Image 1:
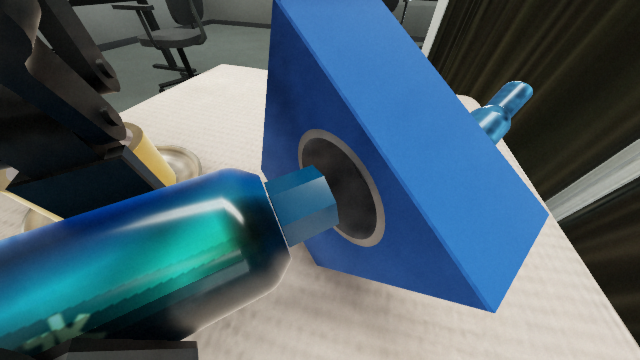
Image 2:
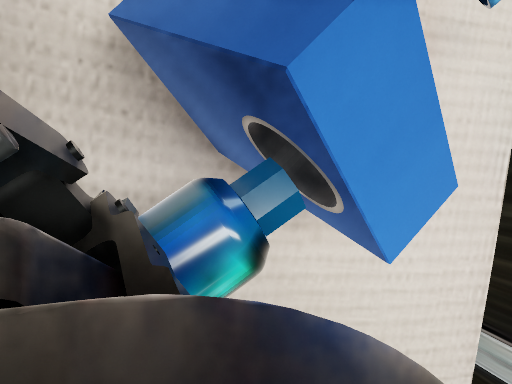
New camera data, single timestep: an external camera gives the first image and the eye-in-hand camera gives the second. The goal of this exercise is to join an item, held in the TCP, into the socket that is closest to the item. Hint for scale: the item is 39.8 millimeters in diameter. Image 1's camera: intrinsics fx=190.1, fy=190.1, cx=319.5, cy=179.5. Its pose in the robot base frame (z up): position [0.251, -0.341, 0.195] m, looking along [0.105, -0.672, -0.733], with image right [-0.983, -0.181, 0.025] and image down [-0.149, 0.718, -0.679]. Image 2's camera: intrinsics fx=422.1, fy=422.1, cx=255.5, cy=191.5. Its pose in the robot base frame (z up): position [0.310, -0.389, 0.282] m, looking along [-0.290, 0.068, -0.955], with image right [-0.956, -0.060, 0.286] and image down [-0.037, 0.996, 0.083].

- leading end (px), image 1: [322, 195]
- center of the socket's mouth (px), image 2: [290, 166]
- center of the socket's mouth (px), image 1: [332, 190]
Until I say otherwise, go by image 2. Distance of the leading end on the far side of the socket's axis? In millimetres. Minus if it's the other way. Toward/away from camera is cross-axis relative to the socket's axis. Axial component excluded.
-3
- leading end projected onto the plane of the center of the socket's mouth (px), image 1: [337, 187]
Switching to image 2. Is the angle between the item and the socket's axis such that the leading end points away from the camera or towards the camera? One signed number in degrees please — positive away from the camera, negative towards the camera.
0
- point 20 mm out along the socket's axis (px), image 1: [288, 217]
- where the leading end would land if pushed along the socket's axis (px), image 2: [298, 170]
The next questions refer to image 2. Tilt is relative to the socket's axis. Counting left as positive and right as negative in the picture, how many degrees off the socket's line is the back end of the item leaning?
11°
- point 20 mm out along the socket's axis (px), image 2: [253, 205]
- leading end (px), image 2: [286, 184]
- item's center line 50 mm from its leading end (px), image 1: [165, 262]
